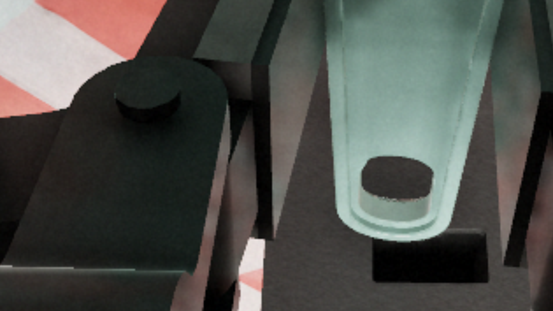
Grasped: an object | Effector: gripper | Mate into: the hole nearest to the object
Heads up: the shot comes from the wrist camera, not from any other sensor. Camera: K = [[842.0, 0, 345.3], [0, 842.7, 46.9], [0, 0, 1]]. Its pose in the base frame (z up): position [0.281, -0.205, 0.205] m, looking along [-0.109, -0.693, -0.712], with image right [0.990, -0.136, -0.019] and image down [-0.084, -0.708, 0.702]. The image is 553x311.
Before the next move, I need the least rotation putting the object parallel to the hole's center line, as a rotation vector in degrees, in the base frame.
[12, -2, 0]
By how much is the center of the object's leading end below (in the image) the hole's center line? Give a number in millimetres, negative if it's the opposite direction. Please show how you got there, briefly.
Leading end at [392, 222], hole at [429, 255]
Gap along the axis ≈ 22.4 mm
Pushed straight in, it lands at [388, 252]
Its miss has a component of 2.8 px up in the image
Scale that way ≈ 4.82 px/mm
Offset = 2.8 / 4.82 = 0.6 mm
Final answer: -0.6
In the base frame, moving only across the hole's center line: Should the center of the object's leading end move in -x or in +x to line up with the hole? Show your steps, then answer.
Move right ≈ 8.5 mm, along [0.99, -0.12, -0.02]
Move down in the image ≈ 0.6 mm, along [-0.02, -0.31, 0.95]
x: 8.5 × 0.99 + 0.6 × -0.02 = 8.4 mm
Final answer: +x
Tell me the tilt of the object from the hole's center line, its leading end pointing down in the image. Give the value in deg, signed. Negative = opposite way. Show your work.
Leading end at [392, 222]
50 mm back along its center line: [407, 51]
If it were straight, that would be at [406, 118]
The difference has a component of 70.1 px up in the image
At about 6.73 px/mm, that's 70.1 / 6.73 = 10.4 mm
Its rear end leans asin(10.4 / 50) = 12° that way, so its leading end points down in the image
Final answer: 12
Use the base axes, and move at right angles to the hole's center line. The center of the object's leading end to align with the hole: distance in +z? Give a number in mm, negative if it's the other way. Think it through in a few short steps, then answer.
Move right ≈ 8.5 mm, along [0.99, -0.12, -0.02]
Move down in the image ≈ 0.6 mm, along [-0.02, -0.31, 0.95]
z: 8.5 × -0.02 + 0.6 × 0.95 = 0.4 mm
Final answer: 0.4
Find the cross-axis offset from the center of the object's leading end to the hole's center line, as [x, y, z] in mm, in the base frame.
[8.5, -1.2, 0.4]
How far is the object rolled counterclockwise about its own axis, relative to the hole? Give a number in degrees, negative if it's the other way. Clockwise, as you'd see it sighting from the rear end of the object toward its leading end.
-6
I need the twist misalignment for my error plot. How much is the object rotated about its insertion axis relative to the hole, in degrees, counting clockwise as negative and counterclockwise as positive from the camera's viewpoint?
-6°
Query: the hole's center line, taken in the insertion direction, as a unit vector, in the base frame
[-0.12, -0.94, -0.31]
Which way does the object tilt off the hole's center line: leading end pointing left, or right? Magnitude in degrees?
1° left
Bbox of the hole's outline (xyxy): [372, 227, 489, 283]
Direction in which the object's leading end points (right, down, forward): [0.00, 0.63, 0.77]
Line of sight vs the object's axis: 28°
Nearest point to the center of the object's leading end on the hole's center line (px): [439, 225]
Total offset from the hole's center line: 8.6 mm
